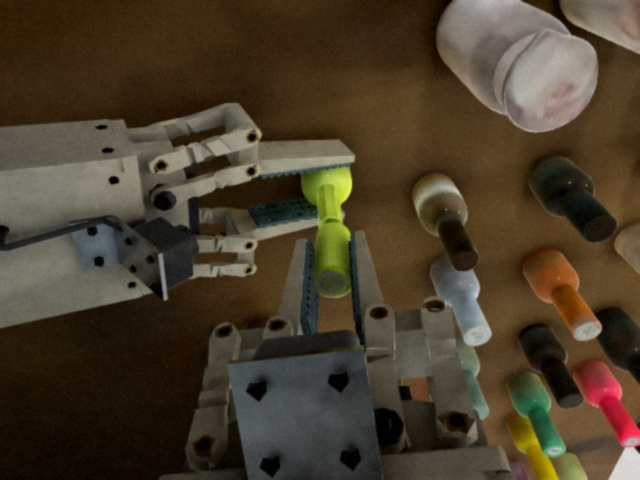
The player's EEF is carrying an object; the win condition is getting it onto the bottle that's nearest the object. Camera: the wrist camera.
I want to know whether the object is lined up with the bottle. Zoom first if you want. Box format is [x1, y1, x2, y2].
[260, 200, 390, 330]
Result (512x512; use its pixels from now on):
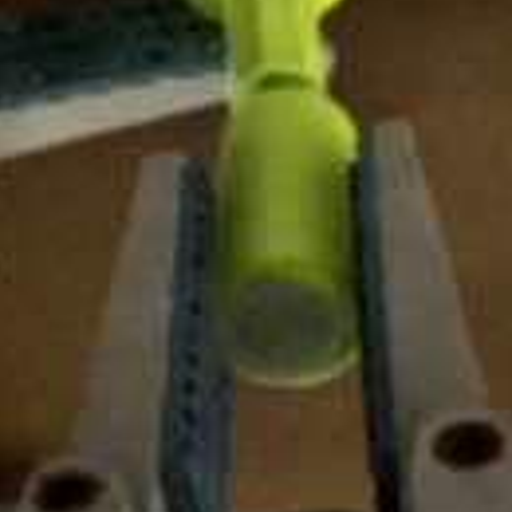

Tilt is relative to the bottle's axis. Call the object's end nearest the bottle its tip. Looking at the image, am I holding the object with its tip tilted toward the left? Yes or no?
No

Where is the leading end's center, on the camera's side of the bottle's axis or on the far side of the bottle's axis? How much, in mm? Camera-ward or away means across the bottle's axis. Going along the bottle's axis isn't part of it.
3.3 mm to the camera's side

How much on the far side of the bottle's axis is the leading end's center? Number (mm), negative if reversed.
-3.3

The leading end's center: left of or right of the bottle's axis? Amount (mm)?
0.8 mm right

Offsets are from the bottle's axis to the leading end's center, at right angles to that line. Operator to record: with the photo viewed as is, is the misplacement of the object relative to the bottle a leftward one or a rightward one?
Rightward

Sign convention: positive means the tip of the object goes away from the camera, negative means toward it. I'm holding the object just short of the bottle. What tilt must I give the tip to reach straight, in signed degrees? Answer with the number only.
-3

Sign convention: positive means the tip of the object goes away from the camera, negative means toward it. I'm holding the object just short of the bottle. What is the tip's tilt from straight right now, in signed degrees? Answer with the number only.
3
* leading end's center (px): (288, 143)
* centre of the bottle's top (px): (278, 102)
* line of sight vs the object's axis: 32 degrees
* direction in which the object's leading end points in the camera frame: [0.02, -0.54, 0.84]
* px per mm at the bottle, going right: 7.7
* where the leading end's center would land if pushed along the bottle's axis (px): (282, 80)
